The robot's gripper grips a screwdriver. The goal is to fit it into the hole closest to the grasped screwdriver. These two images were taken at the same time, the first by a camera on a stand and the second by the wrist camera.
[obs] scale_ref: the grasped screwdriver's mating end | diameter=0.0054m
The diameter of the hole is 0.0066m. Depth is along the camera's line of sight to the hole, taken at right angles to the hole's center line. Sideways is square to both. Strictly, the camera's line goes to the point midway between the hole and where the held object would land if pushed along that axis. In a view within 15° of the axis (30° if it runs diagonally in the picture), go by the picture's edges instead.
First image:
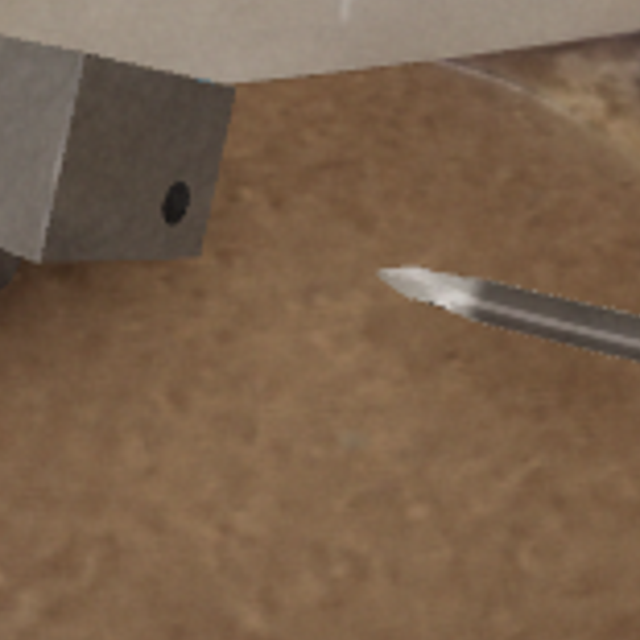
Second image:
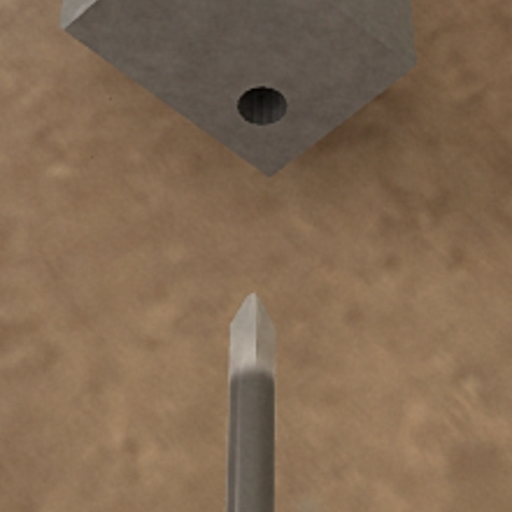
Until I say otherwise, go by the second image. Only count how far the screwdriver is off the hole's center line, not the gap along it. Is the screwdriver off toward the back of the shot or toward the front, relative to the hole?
Toward the back

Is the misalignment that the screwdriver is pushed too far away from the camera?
Yes

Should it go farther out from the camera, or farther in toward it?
Farther in toward the camera, 2 mm.

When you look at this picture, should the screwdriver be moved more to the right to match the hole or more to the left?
right

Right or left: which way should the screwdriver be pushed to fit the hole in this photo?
It should be pushed to the right.

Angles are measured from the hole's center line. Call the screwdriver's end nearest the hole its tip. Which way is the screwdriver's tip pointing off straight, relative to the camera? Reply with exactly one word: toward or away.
toward

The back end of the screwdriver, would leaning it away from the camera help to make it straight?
No

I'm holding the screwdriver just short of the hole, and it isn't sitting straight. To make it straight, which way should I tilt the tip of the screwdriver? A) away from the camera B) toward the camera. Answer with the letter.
A
